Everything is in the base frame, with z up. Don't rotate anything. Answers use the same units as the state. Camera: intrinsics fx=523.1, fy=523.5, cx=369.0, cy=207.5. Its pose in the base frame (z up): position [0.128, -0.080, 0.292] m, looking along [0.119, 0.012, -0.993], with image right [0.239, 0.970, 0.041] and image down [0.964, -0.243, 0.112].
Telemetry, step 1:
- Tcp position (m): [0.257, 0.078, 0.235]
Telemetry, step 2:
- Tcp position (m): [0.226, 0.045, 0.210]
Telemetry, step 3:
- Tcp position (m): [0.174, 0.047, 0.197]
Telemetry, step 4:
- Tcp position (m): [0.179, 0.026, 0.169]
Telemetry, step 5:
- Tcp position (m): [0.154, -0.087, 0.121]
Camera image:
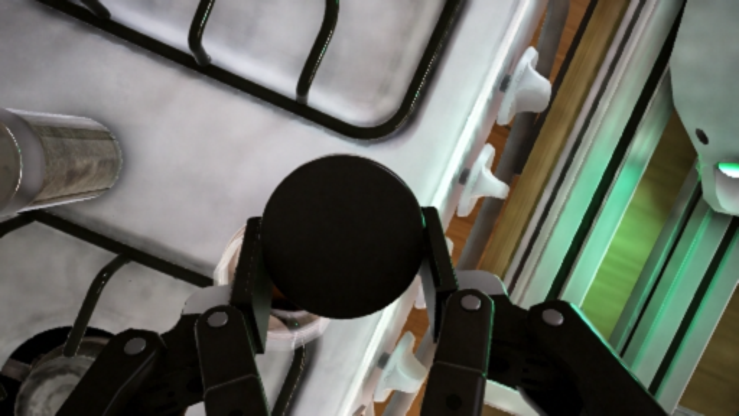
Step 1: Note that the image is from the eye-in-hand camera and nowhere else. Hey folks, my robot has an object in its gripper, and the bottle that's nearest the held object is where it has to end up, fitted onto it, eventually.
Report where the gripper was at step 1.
[0.257, 0.078, 0.235]
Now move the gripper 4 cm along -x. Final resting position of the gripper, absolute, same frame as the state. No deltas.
[0.114, -0.087, 0.121]
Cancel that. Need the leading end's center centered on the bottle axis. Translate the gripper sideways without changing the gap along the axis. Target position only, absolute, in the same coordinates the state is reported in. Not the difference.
[0.170, -0.114, 0.121]
